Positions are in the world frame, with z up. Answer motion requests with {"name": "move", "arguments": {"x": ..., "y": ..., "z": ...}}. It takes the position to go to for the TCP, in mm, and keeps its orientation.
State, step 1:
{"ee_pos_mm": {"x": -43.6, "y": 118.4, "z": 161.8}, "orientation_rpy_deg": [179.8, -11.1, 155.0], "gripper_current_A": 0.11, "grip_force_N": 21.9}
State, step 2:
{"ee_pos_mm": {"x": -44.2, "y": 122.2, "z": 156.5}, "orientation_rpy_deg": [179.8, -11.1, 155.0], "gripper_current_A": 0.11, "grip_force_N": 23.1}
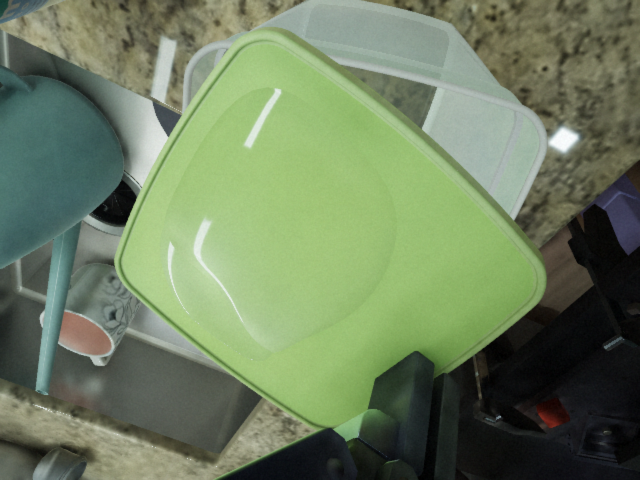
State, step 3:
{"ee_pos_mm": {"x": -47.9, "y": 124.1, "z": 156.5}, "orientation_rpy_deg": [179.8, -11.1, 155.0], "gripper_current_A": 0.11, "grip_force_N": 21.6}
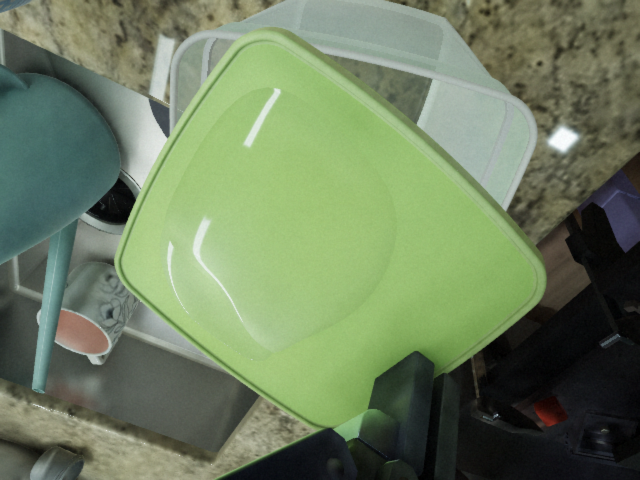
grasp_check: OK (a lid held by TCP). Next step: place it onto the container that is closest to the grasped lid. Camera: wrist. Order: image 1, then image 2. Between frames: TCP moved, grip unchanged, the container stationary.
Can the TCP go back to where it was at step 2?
{"name": "move", "arguments": {"x": -44.2, "y": 122.2, "z": 156.5}}

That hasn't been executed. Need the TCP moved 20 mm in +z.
{"name": "move", "arguments": {"x": -47.9, "y": 124.1, "z": 176.5}}

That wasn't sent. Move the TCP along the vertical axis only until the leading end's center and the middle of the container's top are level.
{"name": "move", "arguments": {"x": -47.9, "y": 124.1, "z": 140.5}}
